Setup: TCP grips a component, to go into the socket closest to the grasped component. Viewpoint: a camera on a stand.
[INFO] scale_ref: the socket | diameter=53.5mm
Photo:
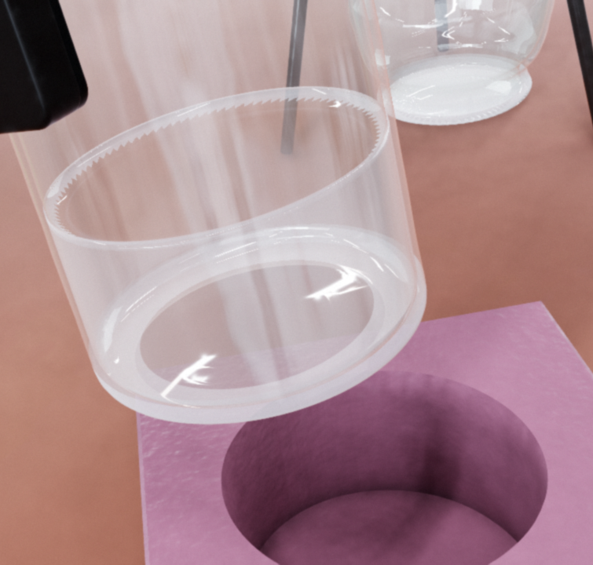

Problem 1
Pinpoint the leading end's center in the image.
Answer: (256, 328)
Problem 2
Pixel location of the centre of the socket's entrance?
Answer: (377, 466)
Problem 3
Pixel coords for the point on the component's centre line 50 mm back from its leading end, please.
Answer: (173, 22)
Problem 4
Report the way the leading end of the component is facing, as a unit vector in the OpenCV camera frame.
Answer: [0.29, 0.86, 0.43]
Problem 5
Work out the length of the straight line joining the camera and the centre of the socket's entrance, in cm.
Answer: 18.4 cm
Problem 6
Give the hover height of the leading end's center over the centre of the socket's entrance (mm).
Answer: 32.0 mm
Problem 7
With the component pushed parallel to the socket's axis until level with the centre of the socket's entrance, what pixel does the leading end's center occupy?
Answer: (280, 479)
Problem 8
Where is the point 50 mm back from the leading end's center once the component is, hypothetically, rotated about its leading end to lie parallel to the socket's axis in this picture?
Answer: (206, 21)
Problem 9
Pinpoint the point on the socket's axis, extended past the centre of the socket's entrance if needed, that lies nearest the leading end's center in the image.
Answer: (362, 312)
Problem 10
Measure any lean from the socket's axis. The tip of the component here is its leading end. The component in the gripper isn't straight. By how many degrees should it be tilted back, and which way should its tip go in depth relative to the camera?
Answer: 4°, tip away from the camera
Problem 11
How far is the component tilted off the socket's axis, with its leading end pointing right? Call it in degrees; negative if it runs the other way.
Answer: 5
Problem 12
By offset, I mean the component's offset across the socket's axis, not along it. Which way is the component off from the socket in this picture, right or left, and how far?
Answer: Left, 16.4 mm
